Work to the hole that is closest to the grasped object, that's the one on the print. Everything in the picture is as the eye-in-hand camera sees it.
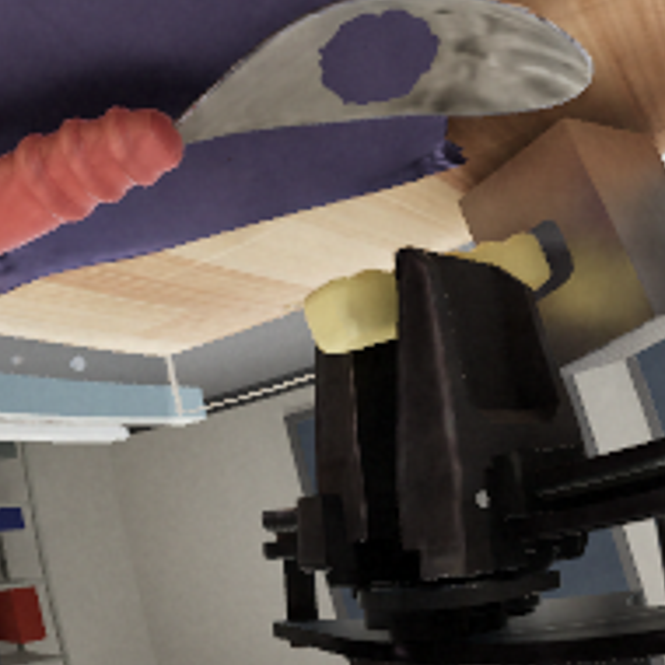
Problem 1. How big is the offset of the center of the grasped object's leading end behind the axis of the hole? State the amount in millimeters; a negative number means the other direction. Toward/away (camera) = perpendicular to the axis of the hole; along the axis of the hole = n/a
2.4
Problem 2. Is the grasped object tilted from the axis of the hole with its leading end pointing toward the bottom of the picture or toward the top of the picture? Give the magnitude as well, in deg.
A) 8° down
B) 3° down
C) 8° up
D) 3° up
C
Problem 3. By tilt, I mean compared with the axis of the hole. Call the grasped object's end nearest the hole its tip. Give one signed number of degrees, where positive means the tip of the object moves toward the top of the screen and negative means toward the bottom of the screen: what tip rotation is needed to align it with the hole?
-8
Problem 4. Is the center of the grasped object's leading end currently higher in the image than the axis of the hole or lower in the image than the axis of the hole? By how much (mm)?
Lower, 0.5 mm
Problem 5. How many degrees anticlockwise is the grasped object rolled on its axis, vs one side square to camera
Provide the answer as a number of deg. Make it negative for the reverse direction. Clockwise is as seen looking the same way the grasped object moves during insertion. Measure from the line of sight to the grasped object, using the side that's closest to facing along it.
13
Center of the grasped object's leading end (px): (524,266)
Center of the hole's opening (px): (538,262)
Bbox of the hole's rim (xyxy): [504, 220, 573, 304]
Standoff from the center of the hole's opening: 1.7 mm
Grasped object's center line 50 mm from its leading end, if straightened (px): (339,271)
